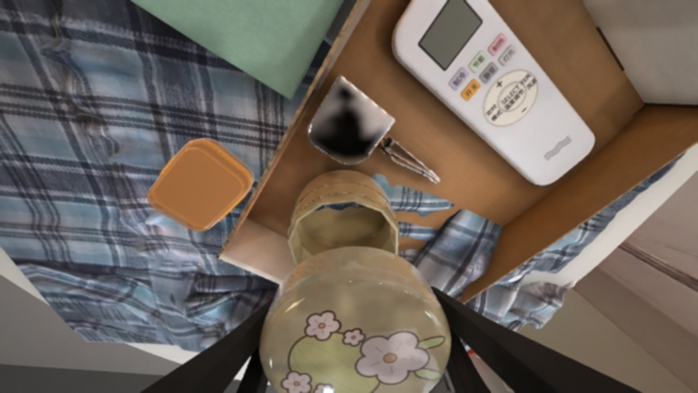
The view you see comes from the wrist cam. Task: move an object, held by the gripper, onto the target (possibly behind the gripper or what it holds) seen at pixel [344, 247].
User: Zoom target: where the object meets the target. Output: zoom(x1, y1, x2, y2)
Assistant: zoom(210, 93, 510, 393)
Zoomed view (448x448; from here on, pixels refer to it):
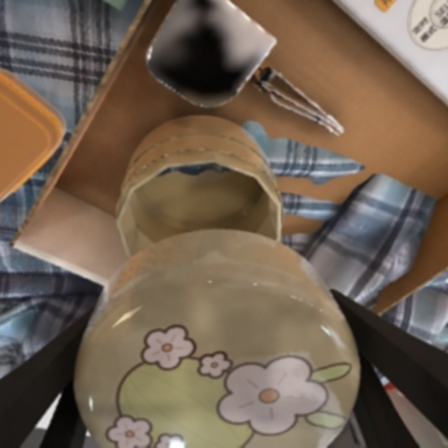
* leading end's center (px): (215, 337)
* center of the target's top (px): (201, 231)
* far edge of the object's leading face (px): (219, 423)
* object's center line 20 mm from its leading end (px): (219, 406)
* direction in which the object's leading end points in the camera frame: [-0.03, -0.29, 0.96]
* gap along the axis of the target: 41 mm
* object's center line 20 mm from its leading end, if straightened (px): (220, 416)
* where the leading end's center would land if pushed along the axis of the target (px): (208, 240)
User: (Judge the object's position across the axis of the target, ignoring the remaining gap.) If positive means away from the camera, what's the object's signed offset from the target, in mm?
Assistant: +6 mm
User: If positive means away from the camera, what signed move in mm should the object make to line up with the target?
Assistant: -6 mm
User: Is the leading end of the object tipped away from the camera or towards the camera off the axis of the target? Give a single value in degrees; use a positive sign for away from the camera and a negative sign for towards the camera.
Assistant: 12.1
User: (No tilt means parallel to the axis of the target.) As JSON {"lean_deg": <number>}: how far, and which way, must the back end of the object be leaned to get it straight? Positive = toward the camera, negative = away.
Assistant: {"lean_deg": -12.1}
